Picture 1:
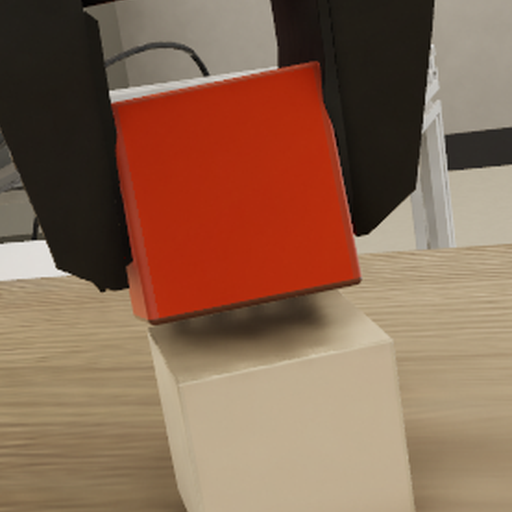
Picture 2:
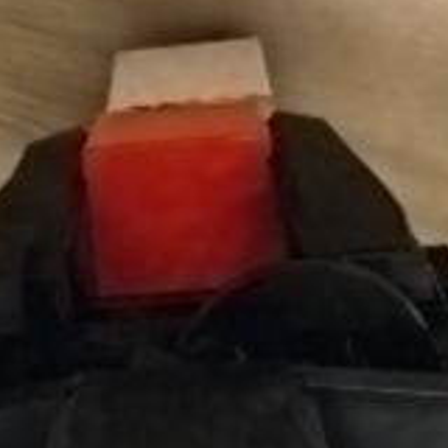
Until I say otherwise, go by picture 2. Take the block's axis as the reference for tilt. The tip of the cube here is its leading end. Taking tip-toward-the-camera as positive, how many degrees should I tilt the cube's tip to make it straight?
14 degrees

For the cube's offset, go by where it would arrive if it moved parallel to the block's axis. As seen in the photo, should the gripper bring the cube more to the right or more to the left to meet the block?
It should bring it more to the right.

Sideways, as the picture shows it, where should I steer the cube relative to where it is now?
Further right
